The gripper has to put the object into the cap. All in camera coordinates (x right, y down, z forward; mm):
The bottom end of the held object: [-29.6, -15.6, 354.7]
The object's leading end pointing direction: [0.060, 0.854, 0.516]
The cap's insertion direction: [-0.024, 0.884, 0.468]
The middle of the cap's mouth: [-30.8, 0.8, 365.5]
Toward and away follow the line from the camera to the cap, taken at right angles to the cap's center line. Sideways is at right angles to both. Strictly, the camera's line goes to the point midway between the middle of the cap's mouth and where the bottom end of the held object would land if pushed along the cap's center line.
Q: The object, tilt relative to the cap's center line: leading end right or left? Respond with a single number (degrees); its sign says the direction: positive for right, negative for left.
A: 5
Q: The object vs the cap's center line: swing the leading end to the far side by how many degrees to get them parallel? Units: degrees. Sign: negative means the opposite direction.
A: -3
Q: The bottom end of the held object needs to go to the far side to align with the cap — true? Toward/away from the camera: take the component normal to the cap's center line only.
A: yes
